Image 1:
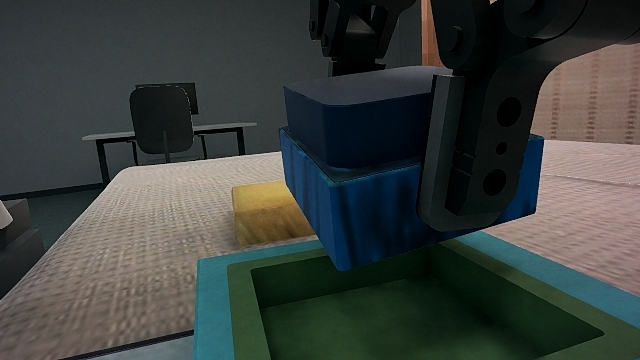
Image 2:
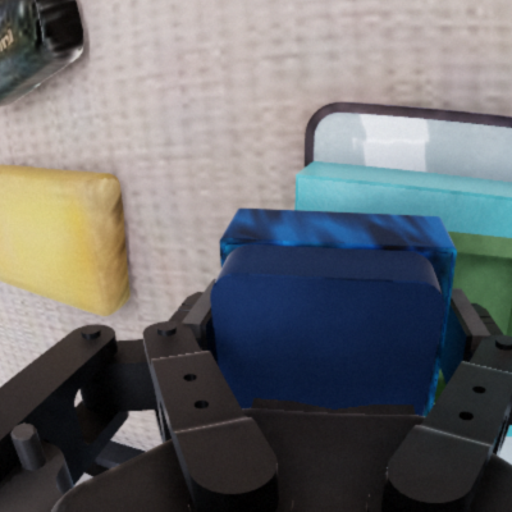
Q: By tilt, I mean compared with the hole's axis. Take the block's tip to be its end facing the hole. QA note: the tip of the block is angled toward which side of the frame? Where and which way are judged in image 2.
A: Left

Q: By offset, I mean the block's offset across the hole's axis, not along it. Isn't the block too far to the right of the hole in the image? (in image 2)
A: No

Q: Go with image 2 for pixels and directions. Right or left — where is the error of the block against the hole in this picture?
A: Left

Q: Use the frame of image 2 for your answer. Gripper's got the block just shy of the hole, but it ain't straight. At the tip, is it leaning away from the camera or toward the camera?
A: Toward

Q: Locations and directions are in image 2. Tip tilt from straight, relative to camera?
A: 4° toward the camera.

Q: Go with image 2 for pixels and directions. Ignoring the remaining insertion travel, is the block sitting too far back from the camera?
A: No.

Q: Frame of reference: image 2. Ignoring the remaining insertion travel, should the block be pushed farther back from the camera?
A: Yes.
